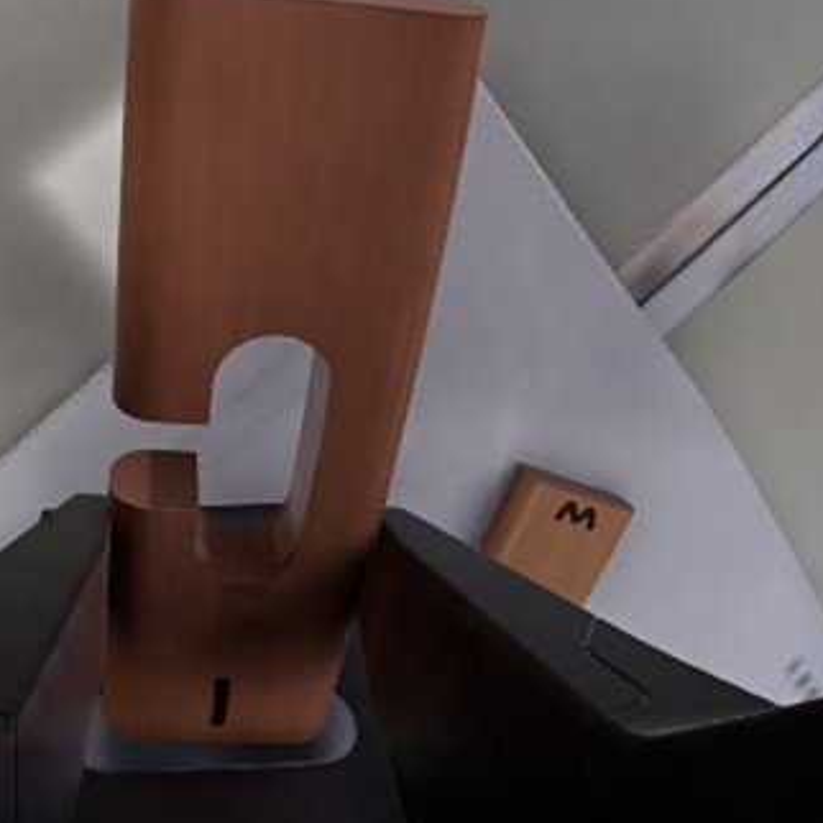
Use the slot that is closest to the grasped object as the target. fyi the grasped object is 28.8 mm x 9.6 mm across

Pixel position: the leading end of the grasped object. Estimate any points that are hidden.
(213, 712)
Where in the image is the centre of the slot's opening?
(213, 728)
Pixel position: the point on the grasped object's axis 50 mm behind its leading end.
(262, 396)
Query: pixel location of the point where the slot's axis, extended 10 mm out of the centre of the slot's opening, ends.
(213, 668)
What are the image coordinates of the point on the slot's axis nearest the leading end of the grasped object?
(213, 705)
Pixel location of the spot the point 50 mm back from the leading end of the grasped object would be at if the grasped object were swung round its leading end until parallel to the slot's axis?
(212, 340)
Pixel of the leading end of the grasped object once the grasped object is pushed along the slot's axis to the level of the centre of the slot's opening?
(212, 735)
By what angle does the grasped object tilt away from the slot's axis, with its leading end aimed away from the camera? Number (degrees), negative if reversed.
15
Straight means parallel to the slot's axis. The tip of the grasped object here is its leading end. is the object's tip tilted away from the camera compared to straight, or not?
yes
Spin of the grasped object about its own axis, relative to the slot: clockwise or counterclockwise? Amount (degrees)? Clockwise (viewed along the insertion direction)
Clockwise, 1°
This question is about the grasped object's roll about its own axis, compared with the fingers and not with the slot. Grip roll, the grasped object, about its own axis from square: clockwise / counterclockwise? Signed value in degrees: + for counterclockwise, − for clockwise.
0
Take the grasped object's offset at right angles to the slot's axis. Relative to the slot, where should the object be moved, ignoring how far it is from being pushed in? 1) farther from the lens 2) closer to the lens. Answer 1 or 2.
1
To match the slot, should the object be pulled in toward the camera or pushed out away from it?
Pushed out
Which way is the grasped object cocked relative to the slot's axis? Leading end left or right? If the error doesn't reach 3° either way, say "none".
Left
